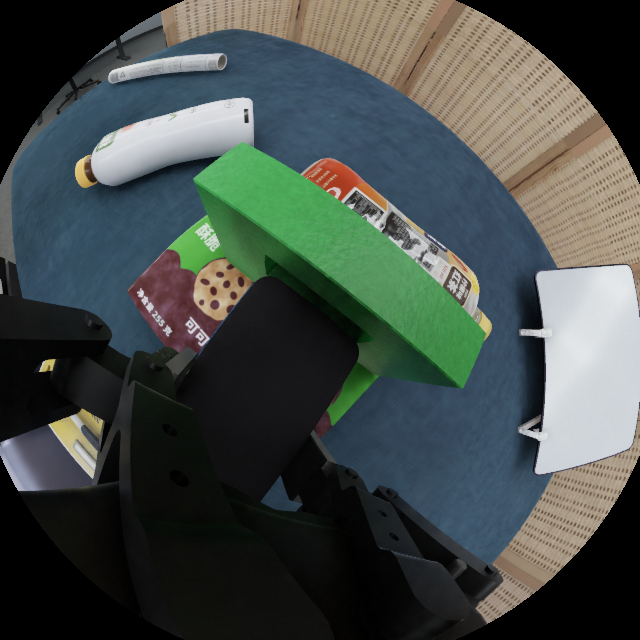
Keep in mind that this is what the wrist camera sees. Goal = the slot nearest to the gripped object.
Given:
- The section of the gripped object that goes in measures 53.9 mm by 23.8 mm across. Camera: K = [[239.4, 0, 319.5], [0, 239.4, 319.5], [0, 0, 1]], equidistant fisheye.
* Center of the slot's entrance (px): (315, 303)
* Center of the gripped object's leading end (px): (311, 310)
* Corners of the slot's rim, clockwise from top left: (264, 253), (376, 340), (355, 343), (265, 274)
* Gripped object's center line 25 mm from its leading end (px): (278, 358)
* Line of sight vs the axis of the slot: 74°
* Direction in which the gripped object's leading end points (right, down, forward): [0.55, -0.80, 0.24]
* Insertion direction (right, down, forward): [0.58, -0.78, 0.23]
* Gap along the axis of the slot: 0.0024 m
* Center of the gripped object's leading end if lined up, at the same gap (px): (311, 307)
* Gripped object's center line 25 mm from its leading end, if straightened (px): (276, 356)
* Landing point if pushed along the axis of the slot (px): (314, 305)

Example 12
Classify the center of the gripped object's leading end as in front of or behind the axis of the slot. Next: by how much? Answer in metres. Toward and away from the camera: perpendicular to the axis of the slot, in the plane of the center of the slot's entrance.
0.0034 m behind

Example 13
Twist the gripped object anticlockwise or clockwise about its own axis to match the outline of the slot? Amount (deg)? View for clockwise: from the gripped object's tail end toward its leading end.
13° anticlockwise

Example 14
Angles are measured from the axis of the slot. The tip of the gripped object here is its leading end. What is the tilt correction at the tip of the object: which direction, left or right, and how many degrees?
Right, 2°
